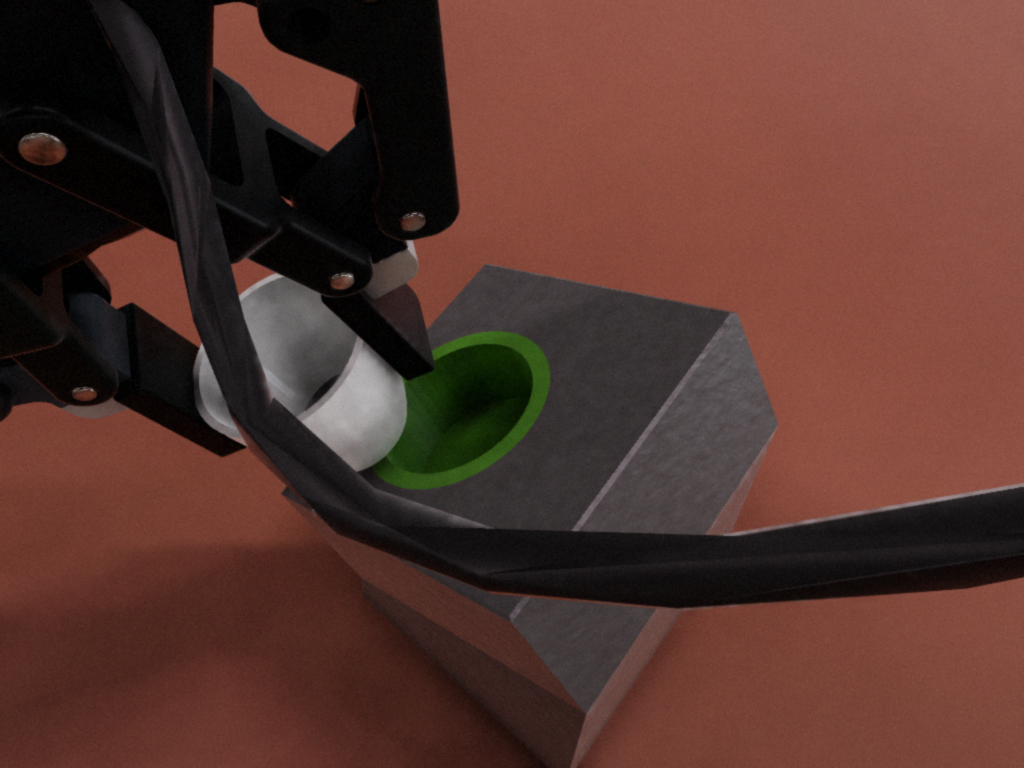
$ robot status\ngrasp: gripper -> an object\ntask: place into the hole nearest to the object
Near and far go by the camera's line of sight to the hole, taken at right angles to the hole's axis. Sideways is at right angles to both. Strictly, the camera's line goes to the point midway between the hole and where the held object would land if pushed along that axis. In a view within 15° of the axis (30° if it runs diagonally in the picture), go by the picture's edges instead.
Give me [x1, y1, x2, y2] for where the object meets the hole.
[40, 170, 590, 720]
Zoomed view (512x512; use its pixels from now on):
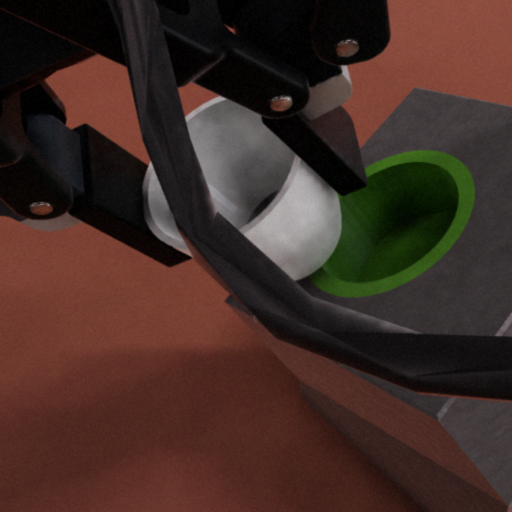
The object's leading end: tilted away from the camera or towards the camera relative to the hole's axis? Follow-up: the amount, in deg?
14° away
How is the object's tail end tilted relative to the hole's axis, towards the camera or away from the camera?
Towards
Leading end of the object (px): (296, 236)
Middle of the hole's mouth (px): (386, 219)
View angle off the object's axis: 41°
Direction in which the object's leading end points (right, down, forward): [0.36, 0.48, 0.80]
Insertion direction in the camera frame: [0.41, 0.66, 0.63]
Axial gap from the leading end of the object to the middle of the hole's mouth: 7.5 mm
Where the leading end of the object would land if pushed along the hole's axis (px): (310, 253)
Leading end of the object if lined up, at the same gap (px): (373, 200)
